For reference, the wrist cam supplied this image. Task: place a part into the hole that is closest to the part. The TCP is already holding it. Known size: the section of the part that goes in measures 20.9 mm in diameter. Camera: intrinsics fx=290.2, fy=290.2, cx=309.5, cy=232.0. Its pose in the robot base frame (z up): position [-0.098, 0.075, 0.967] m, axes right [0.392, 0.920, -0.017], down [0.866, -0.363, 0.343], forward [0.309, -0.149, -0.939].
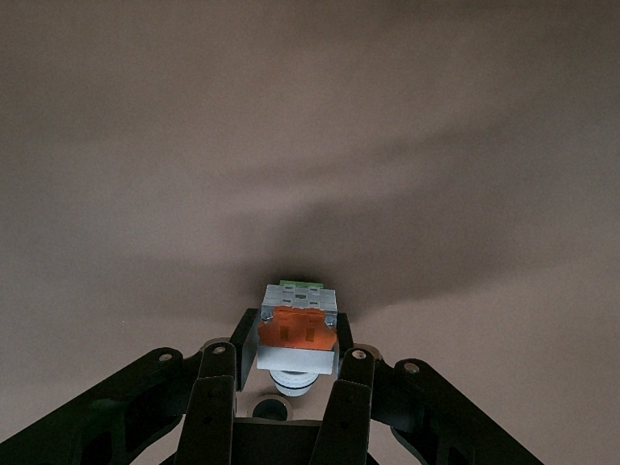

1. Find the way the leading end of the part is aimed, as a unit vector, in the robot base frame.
[0.88, -0.47, -0.01]
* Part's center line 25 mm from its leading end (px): (296, 344)
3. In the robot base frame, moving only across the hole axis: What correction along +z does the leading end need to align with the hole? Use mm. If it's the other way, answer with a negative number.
-2.9
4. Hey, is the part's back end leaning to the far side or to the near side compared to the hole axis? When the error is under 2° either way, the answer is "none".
none
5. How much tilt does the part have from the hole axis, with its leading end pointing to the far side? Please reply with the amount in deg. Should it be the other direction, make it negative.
0
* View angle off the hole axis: 36°
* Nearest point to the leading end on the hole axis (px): (271, 374)
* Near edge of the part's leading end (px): (293, 397)
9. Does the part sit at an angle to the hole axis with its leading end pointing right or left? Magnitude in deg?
1° left
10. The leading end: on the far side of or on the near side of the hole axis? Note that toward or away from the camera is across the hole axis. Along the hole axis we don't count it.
Near side
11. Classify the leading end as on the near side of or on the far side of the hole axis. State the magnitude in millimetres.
3.7 mm to the near side
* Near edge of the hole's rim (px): (268, 432)
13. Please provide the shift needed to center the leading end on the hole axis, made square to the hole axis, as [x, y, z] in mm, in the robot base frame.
[-5.9, -11.3, -2.9]
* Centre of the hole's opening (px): (270, 414)
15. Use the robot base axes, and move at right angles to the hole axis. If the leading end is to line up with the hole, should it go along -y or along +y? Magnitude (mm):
11.3 mm -y
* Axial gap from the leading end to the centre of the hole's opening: 32.4 mm
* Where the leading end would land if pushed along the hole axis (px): (290, 420)
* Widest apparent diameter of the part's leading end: 38 px
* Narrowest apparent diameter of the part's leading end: 31 px
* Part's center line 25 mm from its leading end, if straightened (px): (295, 344)
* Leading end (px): (293, 380)
